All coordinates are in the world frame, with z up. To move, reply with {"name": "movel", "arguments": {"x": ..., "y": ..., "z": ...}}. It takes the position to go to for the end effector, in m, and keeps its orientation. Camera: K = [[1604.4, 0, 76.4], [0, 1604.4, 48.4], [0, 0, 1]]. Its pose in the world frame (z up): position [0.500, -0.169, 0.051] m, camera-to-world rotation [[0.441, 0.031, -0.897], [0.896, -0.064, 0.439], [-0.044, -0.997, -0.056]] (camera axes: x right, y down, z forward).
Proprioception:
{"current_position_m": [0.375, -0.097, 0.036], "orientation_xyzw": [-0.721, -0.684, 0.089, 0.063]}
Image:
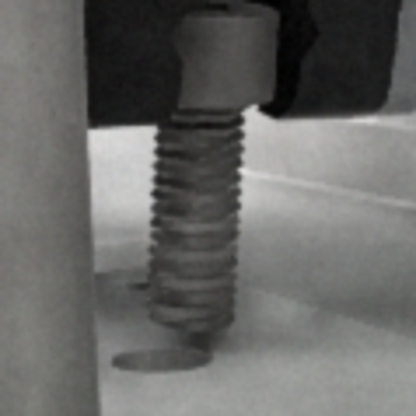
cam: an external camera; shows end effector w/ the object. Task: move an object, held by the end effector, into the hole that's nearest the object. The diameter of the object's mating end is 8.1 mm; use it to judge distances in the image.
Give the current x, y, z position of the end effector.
[0.375, -0.097, 0.036]

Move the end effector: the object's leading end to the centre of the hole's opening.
{"name": "movel", "arguments": {"x": 0.377, "y": -0.101, "z": 0.033}}

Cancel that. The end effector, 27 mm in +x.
{"name": "movel", "arguments": {"x": 0.402, "y": -0.097, "z": 0.036}}

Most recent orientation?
[-0.721, -0.684, 0.089, 0.063]
